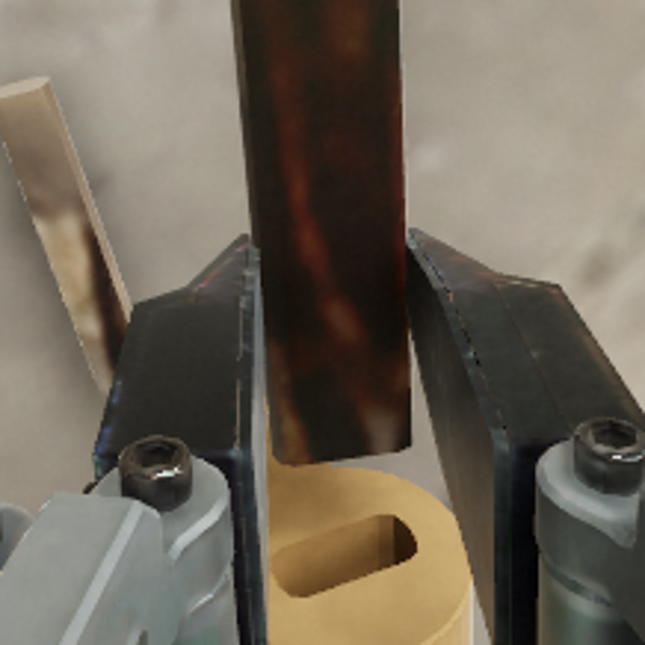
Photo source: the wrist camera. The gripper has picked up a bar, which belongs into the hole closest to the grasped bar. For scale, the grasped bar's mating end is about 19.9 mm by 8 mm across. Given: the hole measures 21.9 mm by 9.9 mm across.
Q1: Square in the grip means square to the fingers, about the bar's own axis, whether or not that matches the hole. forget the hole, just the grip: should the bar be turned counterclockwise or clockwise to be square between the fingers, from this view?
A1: clockwise

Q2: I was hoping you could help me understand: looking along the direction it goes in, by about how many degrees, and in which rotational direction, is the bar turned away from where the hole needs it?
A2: 13° clockwise
